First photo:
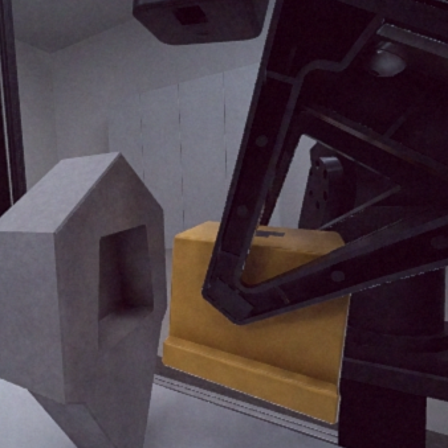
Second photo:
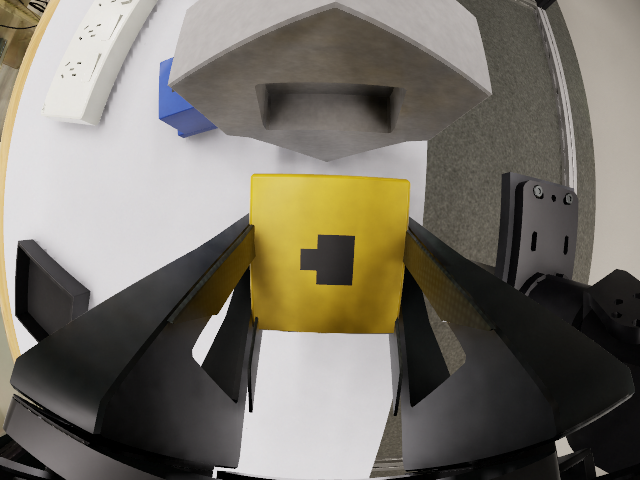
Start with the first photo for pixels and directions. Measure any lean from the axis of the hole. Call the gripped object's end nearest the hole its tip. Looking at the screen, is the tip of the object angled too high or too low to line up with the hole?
Too high
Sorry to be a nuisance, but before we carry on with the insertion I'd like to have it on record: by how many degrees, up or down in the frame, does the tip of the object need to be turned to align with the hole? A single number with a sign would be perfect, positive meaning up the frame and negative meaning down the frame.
-5°
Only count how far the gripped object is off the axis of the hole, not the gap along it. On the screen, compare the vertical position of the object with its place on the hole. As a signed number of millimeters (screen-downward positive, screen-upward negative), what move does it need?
+2.3 mm
